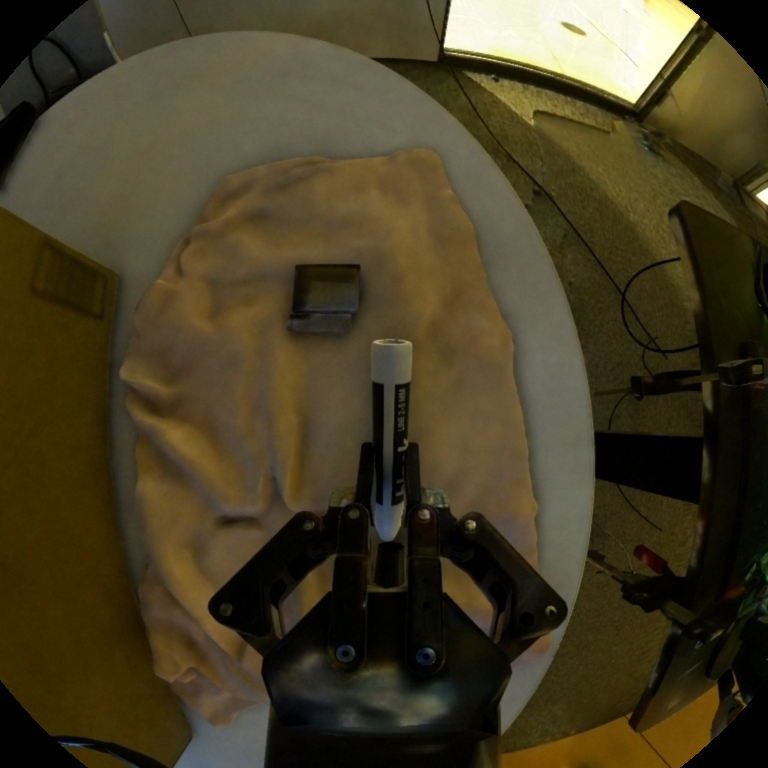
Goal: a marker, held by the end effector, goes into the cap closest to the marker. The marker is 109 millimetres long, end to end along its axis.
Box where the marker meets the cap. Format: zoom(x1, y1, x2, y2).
zoom(330, 430, 460, 560)
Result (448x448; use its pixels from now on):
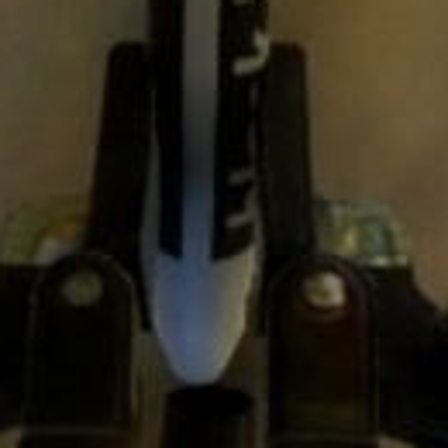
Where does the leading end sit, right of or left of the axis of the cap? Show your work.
Leading end at (198, 367), cap at (210, 400)
Gap along the axis ≈ 6.0 mm
Pushed straight in, it lands at (196, 399)
Its miss has a component of 13.9 px left
Scale that way ≈ 6.04 px/mm
Offset = 13.9 / 6.04 = 2.3 mm
=> left
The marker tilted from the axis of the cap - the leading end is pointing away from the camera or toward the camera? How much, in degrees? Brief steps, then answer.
If it were straight, the marker would be seen about 70° from end-on
It's seen about 48° from end-on
Its rear end leans 70 - 48 = 22° toward the camera, so its leading end points away from the camera
=> away, 22°
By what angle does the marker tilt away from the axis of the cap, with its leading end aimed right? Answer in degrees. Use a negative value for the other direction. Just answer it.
1
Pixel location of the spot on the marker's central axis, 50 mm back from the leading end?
(204, 108)
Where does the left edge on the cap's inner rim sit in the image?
(165, 398)
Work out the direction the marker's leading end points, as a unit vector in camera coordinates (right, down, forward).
[-0.01, 0.96, 0.27]
